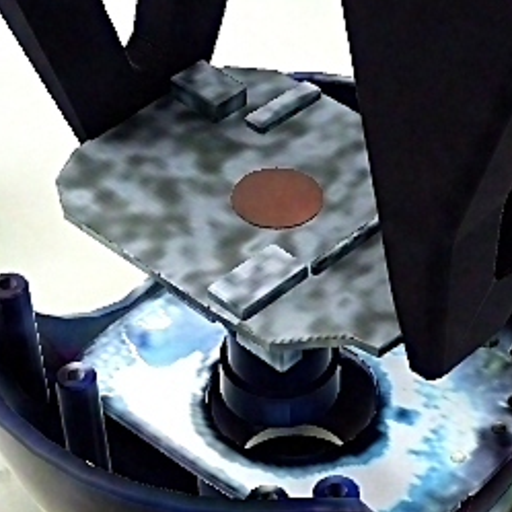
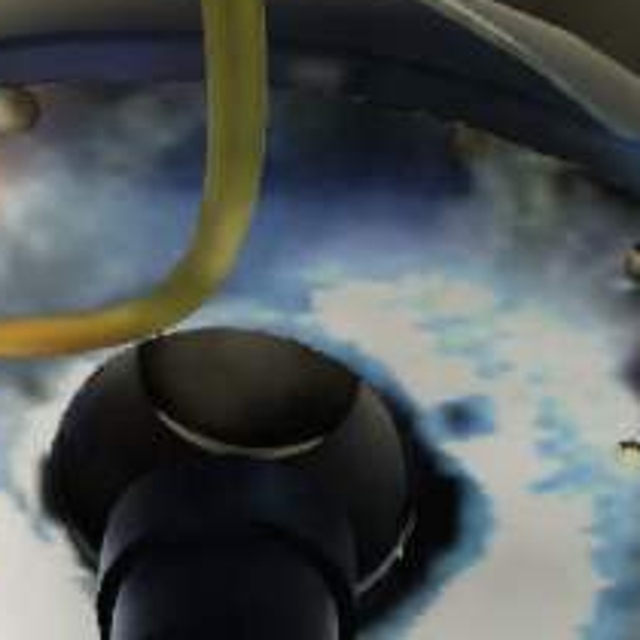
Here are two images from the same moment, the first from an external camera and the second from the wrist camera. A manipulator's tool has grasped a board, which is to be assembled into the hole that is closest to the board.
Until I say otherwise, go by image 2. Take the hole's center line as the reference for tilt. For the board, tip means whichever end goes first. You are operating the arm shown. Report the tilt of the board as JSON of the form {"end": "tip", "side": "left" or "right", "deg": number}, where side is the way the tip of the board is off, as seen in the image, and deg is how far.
{"end": "tip", "side": "left", "deg": 4}
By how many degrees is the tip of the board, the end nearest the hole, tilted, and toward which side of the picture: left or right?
4° to the left
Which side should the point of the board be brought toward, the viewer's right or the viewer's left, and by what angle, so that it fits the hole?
The viewer's right, 4°
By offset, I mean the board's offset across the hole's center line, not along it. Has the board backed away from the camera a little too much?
Yes
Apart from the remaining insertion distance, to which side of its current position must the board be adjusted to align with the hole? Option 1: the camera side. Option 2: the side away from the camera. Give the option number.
1
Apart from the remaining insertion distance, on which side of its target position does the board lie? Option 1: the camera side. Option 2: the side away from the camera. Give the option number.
2
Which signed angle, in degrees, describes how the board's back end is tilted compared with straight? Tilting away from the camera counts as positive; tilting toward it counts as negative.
+2°
